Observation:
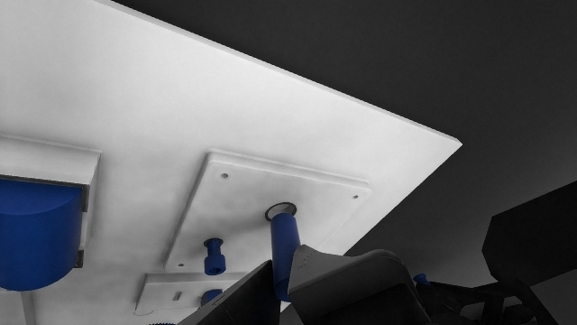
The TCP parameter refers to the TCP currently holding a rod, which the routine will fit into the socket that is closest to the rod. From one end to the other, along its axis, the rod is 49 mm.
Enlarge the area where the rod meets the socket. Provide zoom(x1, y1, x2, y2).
zoom(220, 180, 360, 320)
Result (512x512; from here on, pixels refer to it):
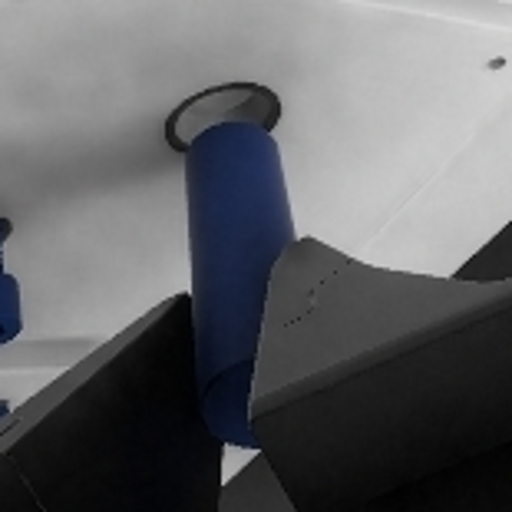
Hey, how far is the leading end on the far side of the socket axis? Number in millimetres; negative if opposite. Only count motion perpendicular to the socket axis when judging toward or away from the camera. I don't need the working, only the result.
-0.2
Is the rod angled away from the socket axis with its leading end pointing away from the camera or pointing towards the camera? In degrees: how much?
21 deg away
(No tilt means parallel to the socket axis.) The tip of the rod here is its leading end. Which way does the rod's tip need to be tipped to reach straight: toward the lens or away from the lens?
Toward the lens, by 21°.
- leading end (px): [232, 158]
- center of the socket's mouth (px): [223, 120]
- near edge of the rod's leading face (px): [223, 120]
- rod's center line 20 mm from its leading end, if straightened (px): [262, 267]
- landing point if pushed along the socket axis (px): [221, 120]
